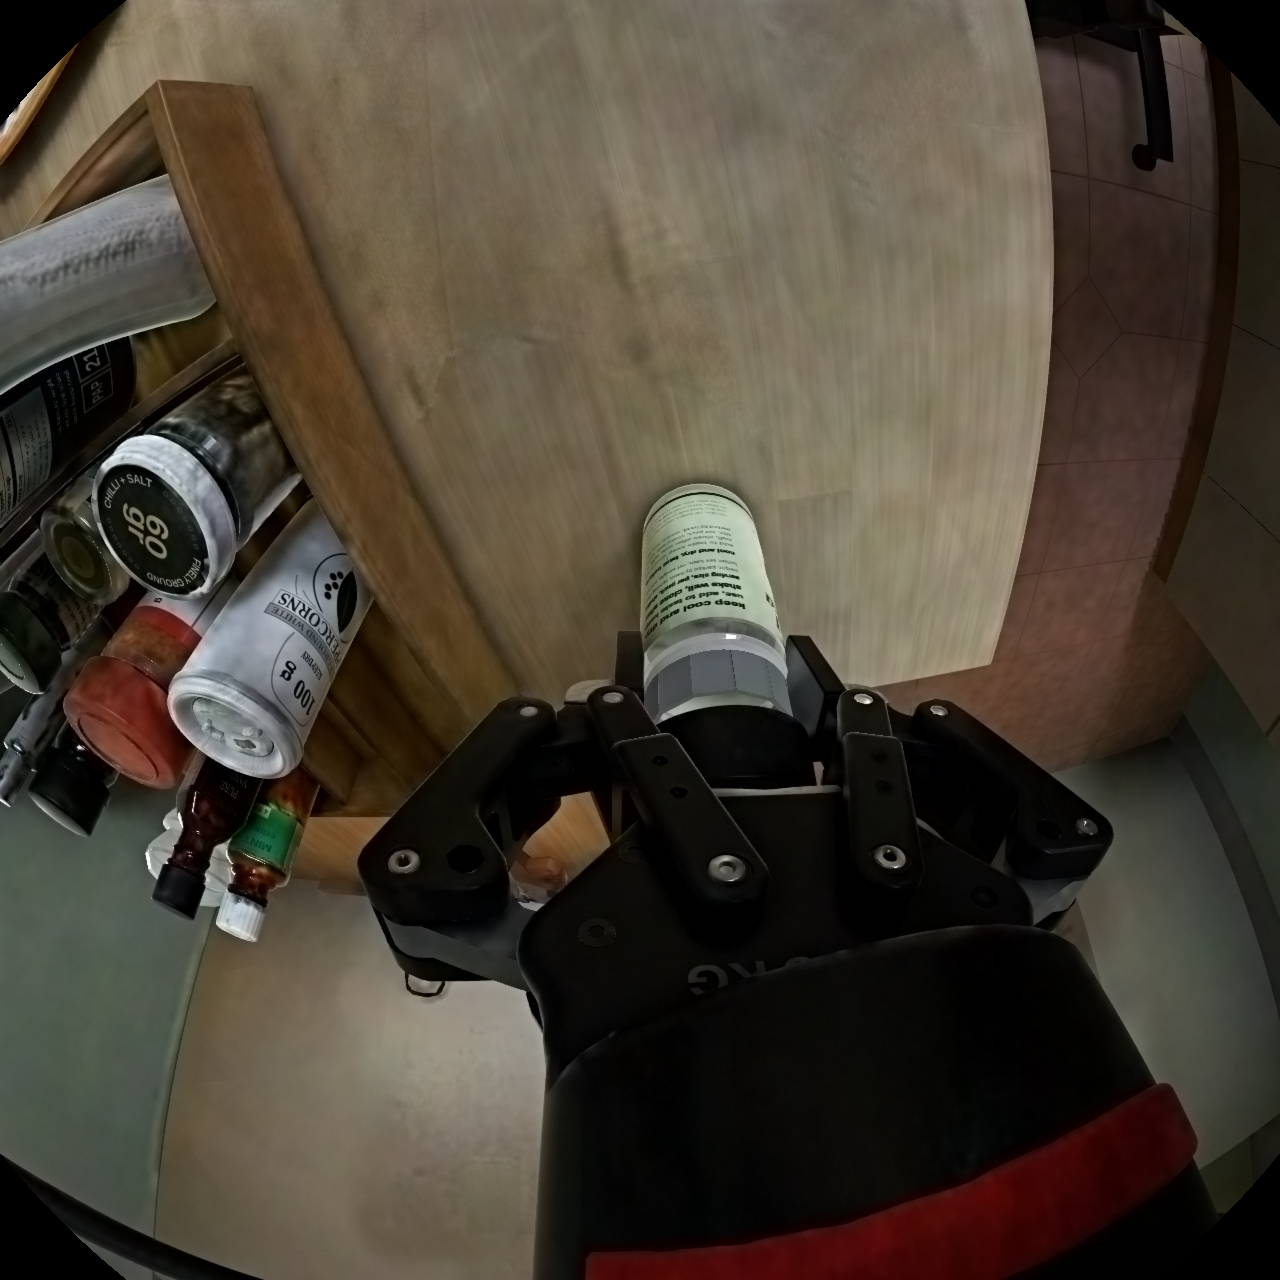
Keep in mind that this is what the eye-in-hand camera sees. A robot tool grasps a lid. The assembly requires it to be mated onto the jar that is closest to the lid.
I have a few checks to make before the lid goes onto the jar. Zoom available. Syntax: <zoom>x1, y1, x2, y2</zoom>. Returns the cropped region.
<zoom>550, 560, 860, 870</zoom>
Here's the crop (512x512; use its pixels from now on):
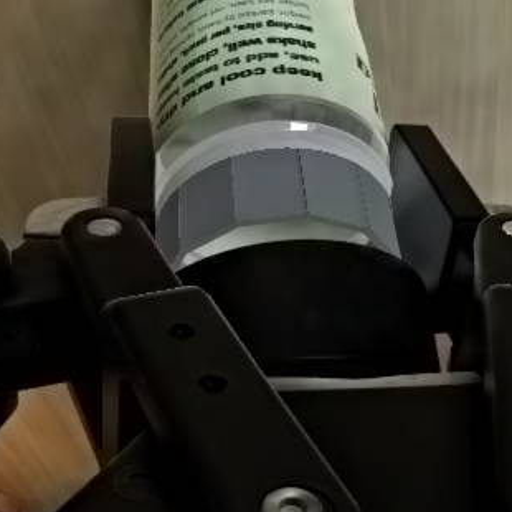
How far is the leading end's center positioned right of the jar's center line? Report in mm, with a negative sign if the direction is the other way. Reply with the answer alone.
-0.3
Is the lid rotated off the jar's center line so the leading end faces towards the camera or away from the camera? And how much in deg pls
6° towards
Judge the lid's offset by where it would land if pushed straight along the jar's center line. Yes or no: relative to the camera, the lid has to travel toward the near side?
No
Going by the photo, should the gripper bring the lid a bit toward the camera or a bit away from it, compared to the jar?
A bit away from the camera, 2.0 mm.
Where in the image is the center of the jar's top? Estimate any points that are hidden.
(281, 295)
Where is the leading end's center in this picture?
(282, 319)
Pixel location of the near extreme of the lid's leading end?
(274, 239)
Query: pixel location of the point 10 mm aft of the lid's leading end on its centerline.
(287, 373)
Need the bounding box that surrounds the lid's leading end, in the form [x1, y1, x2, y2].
[136, 238, 426, 381]
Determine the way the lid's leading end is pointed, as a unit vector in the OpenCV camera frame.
[-0.01, -0.76, 0.65]
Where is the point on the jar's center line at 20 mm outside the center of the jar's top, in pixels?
(291, 395)
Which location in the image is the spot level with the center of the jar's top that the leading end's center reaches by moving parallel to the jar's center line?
(279, 288)
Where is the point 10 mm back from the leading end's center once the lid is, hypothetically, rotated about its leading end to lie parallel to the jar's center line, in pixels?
(287, 370)
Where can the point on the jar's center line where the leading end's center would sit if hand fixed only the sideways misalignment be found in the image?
(284, 326)
